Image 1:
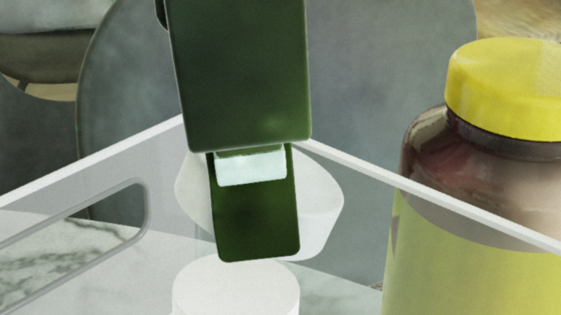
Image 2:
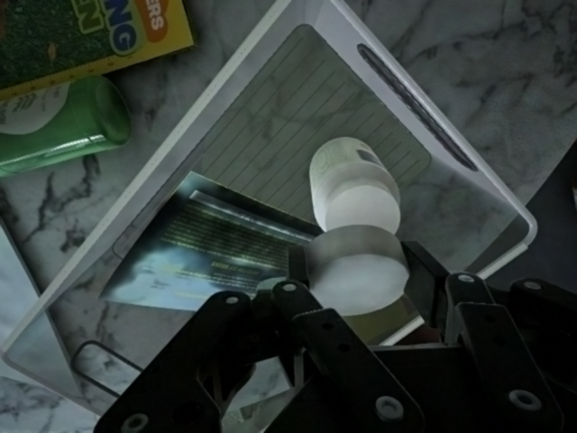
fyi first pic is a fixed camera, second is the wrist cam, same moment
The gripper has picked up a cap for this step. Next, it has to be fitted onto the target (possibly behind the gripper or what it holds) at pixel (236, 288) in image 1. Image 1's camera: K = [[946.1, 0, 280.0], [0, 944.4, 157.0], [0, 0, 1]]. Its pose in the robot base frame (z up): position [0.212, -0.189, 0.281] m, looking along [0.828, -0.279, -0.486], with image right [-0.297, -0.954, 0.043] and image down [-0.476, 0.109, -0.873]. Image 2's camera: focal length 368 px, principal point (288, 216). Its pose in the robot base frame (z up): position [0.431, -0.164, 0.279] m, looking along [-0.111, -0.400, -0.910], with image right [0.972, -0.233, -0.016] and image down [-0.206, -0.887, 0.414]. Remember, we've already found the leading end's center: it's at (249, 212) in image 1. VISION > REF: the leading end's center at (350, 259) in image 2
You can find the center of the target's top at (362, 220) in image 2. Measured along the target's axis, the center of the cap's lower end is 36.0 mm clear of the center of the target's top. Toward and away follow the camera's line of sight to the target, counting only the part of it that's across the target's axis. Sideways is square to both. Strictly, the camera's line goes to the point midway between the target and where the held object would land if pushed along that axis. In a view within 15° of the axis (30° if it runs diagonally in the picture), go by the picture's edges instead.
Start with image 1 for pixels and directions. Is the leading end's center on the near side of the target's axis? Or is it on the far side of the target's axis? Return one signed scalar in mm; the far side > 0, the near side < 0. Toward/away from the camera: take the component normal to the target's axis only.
-11
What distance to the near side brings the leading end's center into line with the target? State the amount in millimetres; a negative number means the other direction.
-11
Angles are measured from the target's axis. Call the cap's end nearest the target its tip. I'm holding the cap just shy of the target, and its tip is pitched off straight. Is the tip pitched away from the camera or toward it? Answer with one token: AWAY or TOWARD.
TOWARD
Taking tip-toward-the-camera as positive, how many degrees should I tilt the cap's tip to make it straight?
-4.4 degrees
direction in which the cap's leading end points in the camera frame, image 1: [-0.38, 0.84, 0.38]
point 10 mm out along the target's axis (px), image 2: (365, 228)
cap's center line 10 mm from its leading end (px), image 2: (353, 277)
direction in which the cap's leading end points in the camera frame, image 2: [-0.04, -0.70, 0.71]
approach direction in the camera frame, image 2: [0.02, -0.41, 0.91]
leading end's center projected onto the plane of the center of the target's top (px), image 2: (341, 225)
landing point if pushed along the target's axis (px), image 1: (246, 310)
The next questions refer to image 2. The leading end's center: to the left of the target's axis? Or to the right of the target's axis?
left
